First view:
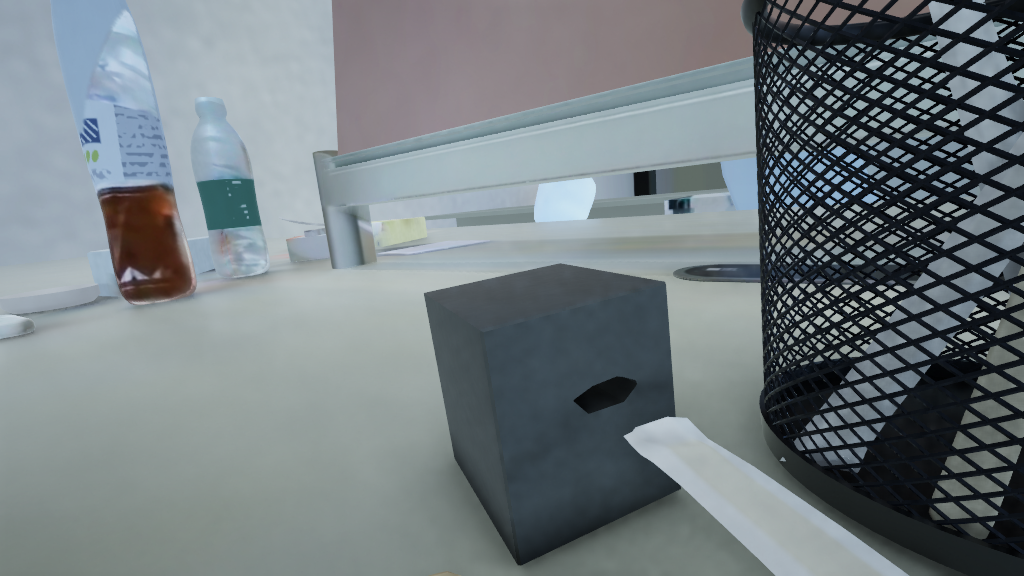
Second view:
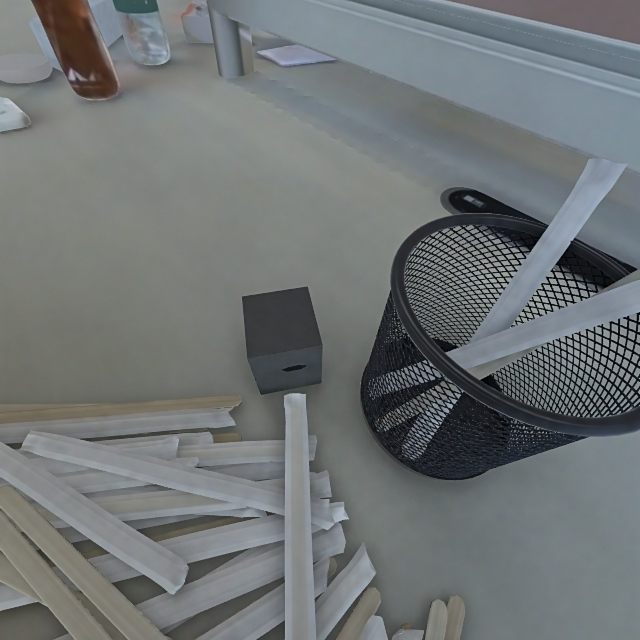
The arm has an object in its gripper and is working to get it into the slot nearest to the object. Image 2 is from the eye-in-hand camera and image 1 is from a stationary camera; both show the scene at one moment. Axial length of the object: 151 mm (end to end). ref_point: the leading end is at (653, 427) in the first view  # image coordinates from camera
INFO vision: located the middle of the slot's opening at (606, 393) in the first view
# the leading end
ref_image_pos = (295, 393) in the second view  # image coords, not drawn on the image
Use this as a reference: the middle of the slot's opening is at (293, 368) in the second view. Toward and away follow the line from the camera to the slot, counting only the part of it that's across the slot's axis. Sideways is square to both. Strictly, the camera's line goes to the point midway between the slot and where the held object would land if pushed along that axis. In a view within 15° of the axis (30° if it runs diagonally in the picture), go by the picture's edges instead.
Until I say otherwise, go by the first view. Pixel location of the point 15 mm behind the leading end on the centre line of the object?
(726, 486)

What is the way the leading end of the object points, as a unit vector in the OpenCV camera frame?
[-0.26, -0.16, 0.95]

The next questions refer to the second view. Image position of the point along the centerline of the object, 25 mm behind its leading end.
(296, 447)

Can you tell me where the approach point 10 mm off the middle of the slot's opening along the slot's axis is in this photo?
(297, 385)

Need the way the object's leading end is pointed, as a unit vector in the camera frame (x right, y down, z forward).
[-0.06, -0.81, 0.59]

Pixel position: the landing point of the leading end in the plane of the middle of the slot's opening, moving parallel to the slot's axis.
(290, 368)

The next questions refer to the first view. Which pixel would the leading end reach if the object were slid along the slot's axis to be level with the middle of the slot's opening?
(598, 393)

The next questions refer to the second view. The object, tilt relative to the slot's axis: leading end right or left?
Right

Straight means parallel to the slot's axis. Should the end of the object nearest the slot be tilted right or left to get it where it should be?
left

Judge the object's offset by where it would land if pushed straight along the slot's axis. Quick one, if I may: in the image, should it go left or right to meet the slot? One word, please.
right

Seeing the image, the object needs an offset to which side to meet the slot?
The right

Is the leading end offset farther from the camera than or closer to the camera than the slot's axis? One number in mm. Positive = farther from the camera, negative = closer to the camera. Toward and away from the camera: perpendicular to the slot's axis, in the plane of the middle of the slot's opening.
-1

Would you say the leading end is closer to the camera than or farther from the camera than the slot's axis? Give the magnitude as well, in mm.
1 mm closer

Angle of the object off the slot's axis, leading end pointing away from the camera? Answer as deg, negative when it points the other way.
0

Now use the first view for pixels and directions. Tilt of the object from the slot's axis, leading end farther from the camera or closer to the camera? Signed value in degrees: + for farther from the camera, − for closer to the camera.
6

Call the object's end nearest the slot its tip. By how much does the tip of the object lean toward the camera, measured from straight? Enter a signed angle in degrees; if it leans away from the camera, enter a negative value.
-6°

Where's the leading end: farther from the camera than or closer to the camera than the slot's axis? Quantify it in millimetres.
2 mm closer

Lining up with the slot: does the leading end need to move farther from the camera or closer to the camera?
Farther
